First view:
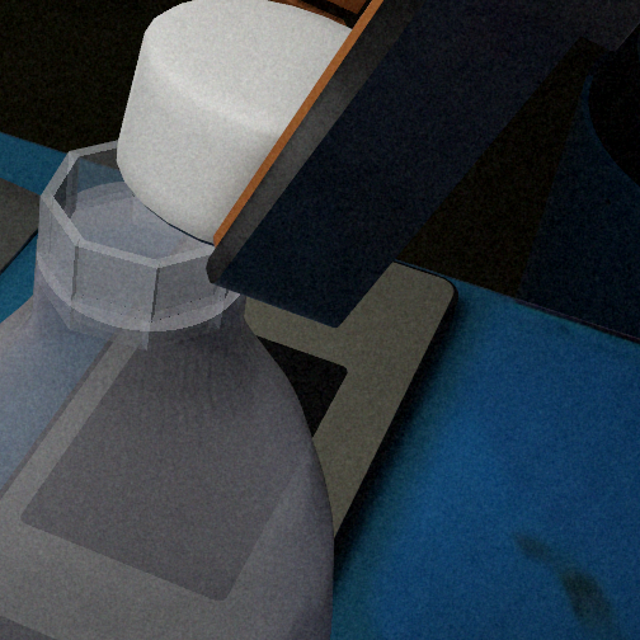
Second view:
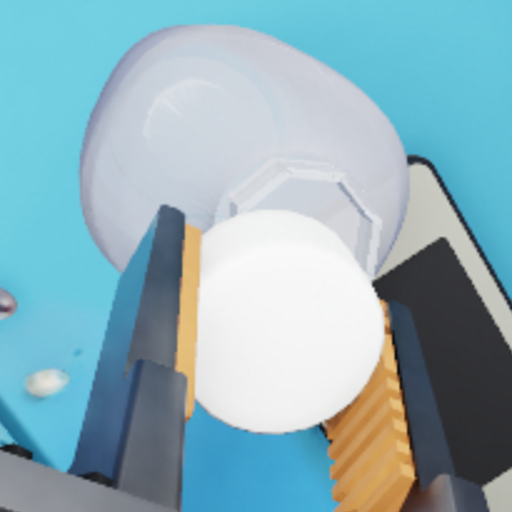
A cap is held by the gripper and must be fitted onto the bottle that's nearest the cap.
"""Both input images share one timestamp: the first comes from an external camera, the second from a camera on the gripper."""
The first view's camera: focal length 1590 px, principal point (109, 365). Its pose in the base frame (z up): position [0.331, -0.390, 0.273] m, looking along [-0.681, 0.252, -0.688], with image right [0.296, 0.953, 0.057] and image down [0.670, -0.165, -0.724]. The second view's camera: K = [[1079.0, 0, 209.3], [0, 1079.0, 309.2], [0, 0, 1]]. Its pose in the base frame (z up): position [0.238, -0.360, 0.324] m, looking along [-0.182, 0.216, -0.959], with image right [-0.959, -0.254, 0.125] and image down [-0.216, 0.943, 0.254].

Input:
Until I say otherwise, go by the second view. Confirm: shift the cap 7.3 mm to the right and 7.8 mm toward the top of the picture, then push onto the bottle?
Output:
Not yet. Tilt the cap's tail end 10 deg toward the top of the picture, pivoting on its leading end. Then make that move, and guide it straight on.
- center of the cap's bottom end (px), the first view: (244, 185)
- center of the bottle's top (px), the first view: (148, 197)
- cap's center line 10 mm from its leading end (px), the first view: (268, 109)
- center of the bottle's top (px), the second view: (306, 244)
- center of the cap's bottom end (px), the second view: (264, 300)
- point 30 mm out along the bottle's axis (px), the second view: (355, 289)
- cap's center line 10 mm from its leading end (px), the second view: (275, 327)
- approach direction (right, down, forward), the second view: [-0.13, -0.25, 0.96]
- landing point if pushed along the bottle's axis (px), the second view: (260, 293)
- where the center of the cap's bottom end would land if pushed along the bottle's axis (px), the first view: (240, 212)
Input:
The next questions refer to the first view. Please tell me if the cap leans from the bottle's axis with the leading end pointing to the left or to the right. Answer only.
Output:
left
